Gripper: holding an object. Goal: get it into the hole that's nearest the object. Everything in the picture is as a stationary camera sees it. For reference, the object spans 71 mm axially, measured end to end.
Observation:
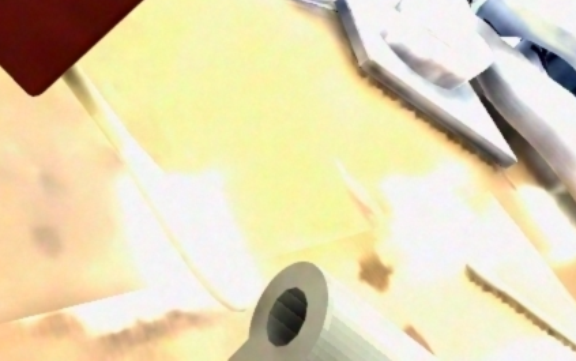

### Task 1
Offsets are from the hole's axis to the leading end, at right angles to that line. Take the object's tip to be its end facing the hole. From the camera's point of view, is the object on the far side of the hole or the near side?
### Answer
The far side

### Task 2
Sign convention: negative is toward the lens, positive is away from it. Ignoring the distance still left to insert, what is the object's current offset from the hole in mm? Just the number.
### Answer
2

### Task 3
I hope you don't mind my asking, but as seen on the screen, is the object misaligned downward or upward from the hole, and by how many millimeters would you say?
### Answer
Downward, 2 mm

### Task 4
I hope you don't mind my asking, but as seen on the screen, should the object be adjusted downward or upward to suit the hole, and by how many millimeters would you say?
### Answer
Upward, 2 mm

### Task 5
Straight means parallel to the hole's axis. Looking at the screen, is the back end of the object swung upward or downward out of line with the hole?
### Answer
upward
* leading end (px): (244, 307)
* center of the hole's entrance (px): (286, 316)
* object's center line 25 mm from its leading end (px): (109, 125)
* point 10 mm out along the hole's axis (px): (213, 259)
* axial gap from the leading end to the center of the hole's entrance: 3 mm
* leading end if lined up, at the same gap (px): (262, 297)
